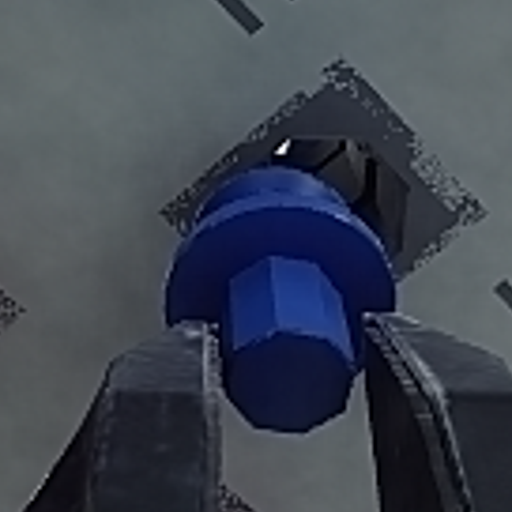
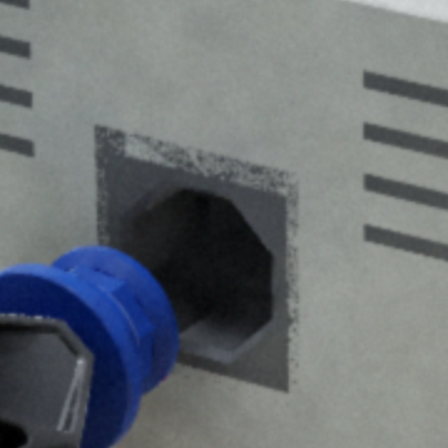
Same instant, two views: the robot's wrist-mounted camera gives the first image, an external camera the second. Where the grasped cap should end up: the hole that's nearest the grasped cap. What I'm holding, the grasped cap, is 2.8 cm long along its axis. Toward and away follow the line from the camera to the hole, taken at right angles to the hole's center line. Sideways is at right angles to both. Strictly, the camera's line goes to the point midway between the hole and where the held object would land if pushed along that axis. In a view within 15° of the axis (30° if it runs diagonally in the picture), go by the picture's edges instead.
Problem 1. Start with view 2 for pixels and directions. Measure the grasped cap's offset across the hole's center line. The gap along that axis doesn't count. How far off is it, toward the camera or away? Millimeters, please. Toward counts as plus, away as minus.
-6 mm
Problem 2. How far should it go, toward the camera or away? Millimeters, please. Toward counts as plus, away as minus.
+6 mm
